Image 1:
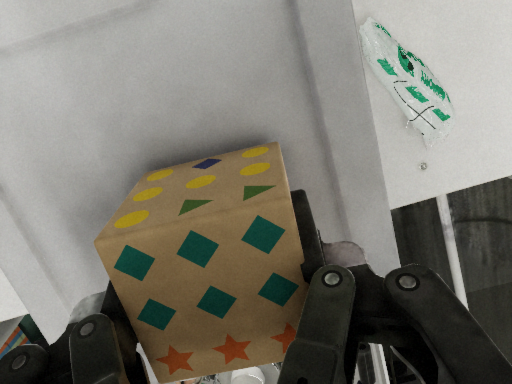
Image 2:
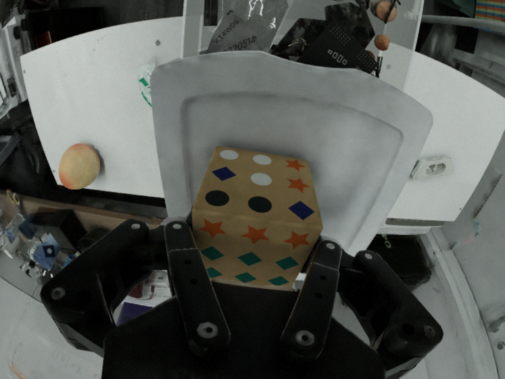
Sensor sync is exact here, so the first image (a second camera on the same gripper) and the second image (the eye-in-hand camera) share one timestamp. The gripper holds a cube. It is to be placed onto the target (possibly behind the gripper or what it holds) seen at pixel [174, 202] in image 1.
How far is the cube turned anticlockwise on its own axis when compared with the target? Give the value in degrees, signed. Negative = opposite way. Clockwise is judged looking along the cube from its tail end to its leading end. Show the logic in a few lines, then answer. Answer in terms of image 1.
Across its leading end, its midline runs from (166, 231) to (293, 202)
Matched to the target, that would run from (167, 233) to (292, 200)
So it's rolled about 2° clockwise
Final answer: -2
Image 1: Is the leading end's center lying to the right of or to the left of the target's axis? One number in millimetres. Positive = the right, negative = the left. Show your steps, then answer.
Leading end at (228, 217), target at (174, 202)
Gap along the axis ≈ 2.8 mm
Pushed straight on, it lands at (228, 214)
Its miss has a component of 55.4 px to the right
Scale that way ≈ 2.28 px/mm
Offset = 55.4 / 2.28 = 24.3 mm
Final answer: 24.3
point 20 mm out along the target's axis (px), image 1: (165, 224)
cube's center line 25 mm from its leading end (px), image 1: (224, 246)
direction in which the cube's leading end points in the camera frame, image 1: [0.00, -0.39, 0.92]
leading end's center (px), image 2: (255, 188)
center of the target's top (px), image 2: (282, 202)
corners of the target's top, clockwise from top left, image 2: (182, 84), (408, 121), (335, 267), (195, 254)
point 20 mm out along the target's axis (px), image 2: (283, 222)
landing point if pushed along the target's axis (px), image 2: (255, 185)
